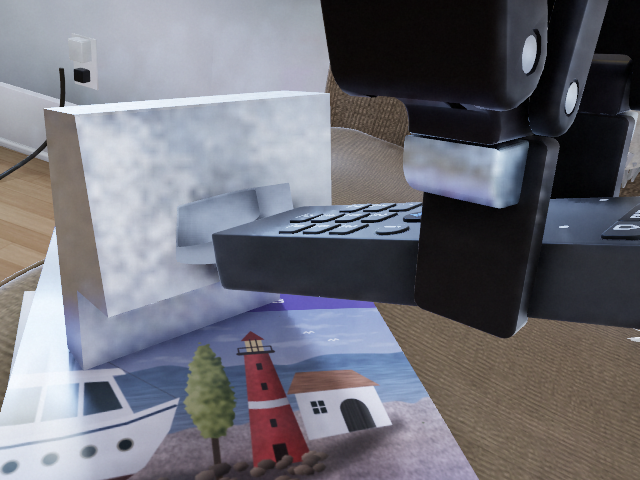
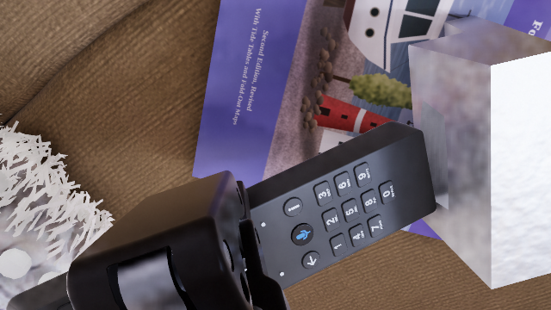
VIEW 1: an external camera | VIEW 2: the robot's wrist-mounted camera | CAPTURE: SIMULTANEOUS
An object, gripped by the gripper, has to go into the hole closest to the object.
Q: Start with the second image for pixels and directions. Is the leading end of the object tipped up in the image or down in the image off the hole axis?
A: up

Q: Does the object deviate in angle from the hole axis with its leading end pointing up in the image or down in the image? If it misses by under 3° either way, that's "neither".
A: up

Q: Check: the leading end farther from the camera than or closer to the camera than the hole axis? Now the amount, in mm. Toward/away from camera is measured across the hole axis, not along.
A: farther, 11.6 mm

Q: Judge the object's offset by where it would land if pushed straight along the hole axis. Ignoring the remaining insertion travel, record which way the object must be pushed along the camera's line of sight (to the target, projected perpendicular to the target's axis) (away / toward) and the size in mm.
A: Toward, 11.6 mm

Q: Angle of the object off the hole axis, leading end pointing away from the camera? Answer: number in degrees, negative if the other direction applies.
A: 7

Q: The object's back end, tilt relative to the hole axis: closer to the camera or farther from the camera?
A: closer

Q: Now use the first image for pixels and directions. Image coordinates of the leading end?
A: [263, 249]

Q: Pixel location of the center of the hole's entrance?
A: [239, 225]

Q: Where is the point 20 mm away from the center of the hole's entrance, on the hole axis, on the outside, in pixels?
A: [275, 238]

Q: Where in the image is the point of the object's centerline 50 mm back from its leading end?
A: [377, 253]

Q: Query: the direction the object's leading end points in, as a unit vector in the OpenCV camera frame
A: [-0.72, -0.01, 0.69]

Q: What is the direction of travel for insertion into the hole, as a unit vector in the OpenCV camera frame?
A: [-0.66, -0.23, 0.71]

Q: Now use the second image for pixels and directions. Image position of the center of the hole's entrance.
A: [433, 156]

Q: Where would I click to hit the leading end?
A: [416, 163]

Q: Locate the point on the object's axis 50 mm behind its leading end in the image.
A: [326, 208]

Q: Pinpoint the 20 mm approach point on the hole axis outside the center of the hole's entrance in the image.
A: [391, 166]

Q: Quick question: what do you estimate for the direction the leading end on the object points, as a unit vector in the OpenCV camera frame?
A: [0.89, -0.40, 0.22]

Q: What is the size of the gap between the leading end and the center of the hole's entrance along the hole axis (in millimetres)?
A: 3.6 mm

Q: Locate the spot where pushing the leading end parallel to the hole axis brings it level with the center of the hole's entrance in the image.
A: [424, 161]

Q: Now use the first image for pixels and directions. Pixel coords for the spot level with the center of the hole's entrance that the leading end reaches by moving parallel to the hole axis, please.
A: [257, 246]
